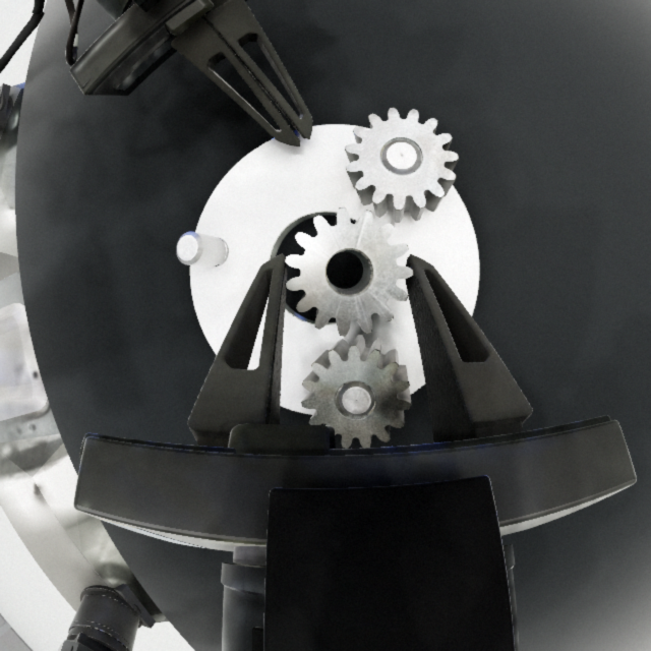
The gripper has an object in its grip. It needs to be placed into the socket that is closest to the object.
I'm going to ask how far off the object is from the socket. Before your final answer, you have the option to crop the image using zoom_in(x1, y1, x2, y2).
zoom_in(230, 160, 480, 410)
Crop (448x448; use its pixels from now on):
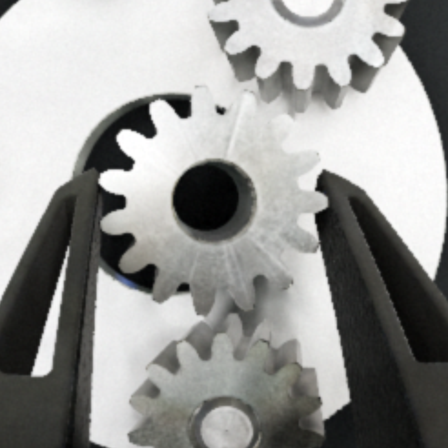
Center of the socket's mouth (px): (165, 193)
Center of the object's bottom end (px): (205, 197)
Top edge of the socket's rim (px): (165, 92)
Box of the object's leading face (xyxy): [111, 103, 298, 290]
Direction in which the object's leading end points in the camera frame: [0.00, -0.19, 0.98]
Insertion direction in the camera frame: [0.20, -0.12, 0.97]
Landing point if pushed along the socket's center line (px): (211, 199)
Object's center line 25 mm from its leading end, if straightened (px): (186, 192)
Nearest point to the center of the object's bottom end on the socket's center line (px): (155, 191)
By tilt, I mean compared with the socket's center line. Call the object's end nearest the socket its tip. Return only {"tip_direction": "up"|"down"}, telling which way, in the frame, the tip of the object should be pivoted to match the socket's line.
{"tip_direction": "down"}
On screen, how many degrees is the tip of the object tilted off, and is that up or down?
4°, up
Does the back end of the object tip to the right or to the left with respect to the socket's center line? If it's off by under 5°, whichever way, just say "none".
Right
